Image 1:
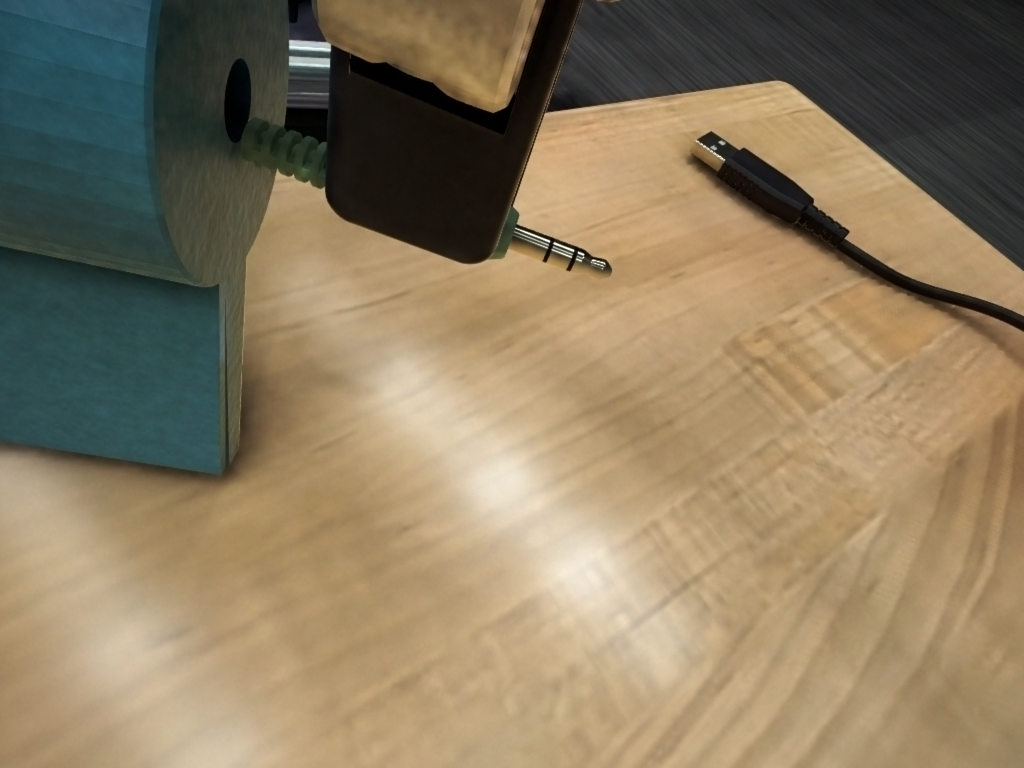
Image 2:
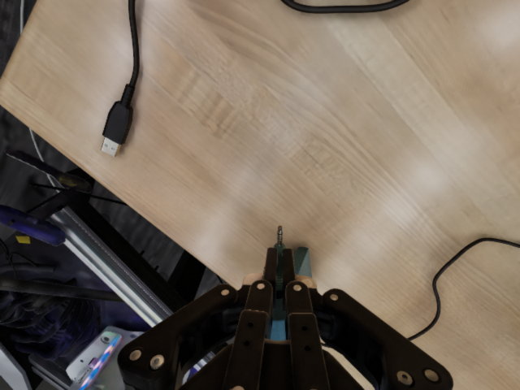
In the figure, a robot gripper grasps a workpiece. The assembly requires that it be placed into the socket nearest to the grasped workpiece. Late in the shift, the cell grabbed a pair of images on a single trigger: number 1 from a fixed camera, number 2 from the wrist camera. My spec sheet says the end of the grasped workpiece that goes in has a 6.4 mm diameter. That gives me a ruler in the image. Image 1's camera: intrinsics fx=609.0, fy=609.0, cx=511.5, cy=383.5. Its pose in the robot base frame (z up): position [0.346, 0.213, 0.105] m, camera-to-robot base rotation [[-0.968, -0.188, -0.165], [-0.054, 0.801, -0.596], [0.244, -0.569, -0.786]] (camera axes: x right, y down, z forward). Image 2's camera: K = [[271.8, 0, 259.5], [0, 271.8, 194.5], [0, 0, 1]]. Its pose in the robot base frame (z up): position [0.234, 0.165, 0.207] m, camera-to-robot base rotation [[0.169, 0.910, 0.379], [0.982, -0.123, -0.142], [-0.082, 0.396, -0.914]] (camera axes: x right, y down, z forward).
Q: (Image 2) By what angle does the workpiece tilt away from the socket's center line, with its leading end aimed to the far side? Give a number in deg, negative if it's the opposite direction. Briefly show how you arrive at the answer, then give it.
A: Leading end at (279, 287)
50 mm back along its center line: (280, 226)
If it were straight, that would be at (268, 228)
The difference has a component of 0.3 px to the far side
At about 0.76 px/mm, that's 0.3 / 0.76 = 0.4 mm
Its tail end leans asin(0.4 / 50) = 0° that way
Answer: 0
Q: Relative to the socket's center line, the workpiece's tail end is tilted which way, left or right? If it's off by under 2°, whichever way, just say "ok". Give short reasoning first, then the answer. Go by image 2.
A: Leading end at (279, 287)
50 mm back along its center line: (280, 226)
If it were straight, that would be at (268, 228)
The difference has a component of 12.0 px right
At about 1.52 px/mm, that's 12.0 / 1.52 = 7.9 mm
Its tail end leans asin(7.9 / 50) = 9° that way, so its leading end points left
Answer: right
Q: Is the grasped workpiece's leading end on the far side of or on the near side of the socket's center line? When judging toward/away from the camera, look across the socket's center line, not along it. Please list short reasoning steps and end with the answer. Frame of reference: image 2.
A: Image 2: leading end at (279, 287), socket at (278, 293)
Image 1: leading end at (250, 138), socket at (238, 101)
Let g be the gap along the axis, d the offset away from image 2's camera, and s the offset to the right in image 2
s ≈ 1.1 mm
In image 2 it looks 3.9 mm out along the axis: 0.74 g + 0.68 d = 3.9
In image 1 it looks 4.1 mm across the axis (down is positive): 0.74 d + 0.67 s = 4.1
Solving: g = 1.1 mm, d = 4.5 mm
Answer: far side
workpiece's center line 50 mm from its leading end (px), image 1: (603, 270)
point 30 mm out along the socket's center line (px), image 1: (473, 161)
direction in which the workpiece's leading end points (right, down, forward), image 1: [-0.94, -0.33, -0.09]
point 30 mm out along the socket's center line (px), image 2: (272, 259)
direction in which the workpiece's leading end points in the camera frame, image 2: [0.01, 0.93, 0.37]
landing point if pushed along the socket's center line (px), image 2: (279, 289)
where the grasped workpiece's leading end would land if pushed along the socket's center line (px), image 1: (241, 136)
